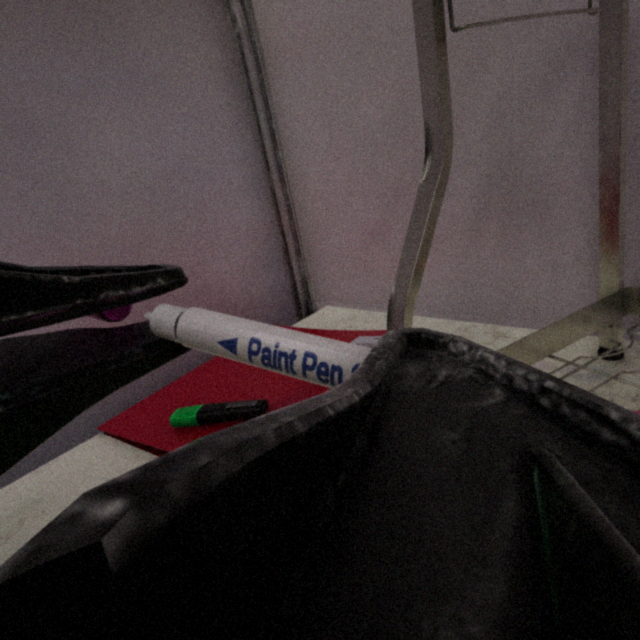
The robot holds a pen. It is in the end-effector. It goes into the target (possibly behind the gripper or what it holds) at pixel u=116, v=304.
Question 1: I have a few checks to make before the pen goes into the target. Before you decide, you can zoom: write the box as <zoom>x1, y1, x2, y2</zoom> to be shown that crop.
<zoom>0, 220, 250, 470</zoom>
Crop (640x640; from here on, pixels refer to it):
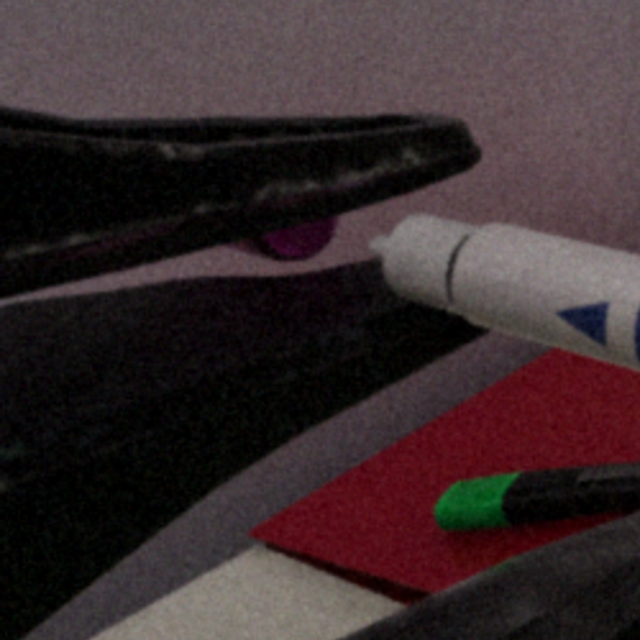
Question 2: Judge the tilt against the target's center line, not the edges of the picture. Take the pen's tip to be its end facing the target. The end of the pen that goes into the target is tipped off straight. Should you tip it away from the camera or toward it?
away
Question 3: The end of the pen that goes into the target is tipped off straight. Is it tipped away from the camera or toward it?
toward
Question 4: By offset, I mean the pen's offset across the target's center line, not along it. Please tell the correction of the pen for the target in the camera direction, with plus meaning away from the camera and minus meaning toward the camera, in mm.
+7.8 mm
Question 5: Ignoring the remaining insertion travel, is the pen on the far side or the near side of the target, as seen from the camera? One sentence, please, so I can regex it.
It is on the near side.
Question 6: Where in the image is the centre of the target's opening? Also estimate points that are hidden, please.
x=297, y=217
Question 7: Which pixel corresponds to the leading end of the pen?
x=372, y=245
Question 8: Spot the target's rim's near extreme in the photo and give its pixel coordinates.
x=259, y=209
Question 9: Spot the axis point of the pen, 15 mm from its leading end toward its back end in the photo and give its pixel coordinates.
x=494, y=276
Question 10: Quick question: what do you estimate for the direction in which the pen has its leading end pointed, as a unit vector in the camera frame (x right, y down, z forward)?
[-0.88, -0.19, 0.44]
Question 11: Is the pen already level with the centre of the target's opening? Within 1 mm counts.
no
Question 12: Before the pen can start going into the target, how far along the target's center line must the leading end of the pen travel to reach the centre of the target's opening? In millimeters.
29.7 mm
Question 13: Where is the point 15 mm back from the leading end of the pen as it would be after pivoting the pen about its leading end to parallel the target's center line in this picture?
x=466, y=265
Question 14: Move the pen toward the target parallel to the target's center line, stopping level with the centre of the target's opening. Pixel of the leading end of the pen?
x=227, y=213
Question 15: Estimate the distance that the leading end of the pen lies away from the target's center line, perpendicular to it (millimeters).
7.9
